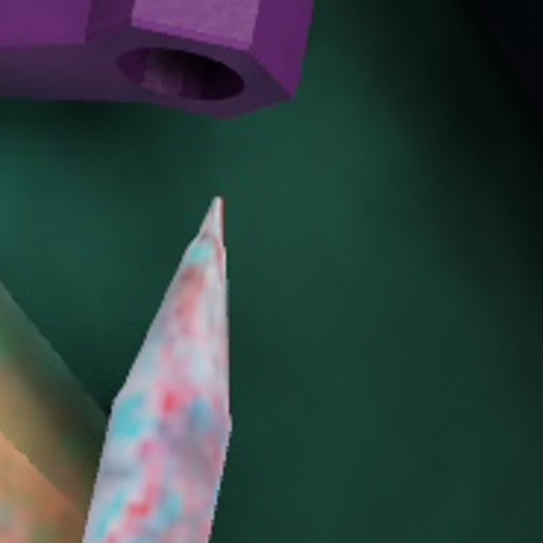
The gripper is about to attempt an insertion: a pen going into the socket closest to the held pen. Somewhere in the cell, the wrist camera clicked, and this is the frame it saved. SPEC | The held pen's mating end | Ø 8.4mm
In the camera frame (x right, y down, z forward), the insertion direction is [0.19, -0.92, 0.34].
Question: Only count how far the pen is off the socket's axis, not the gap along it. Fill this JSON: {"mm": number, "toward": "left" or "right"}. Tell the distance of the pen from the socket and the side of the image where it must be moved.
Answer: {"mm": 4.4, "toward": "left"}
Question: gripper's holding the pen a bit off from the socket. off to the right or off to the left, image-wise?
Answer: to the right
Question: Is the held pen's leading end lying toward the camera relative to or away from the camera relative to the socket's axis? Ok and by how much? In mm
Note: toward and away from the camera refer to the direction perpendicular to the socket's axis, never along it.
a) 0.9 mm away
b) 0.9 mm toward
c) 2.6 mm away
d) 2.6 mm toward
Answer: c
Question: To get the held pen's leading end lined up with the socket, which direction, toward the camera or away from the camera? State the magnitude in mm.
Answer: Toward, 2.6 mm
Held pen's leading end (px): (217, 198)
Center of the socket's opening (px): (180, 74)
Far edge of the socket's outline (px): (177, 97)
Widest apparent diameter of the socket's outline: 130 px
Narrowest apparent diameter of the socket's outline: 46 px
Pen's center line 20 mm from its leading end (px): (162, 469)
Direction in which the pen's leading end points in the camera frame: [0.20, -0.92, 0.33]
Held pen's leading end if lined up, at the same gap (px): (159, 175)
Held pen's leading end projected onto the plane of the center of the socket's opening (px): (237, 99)
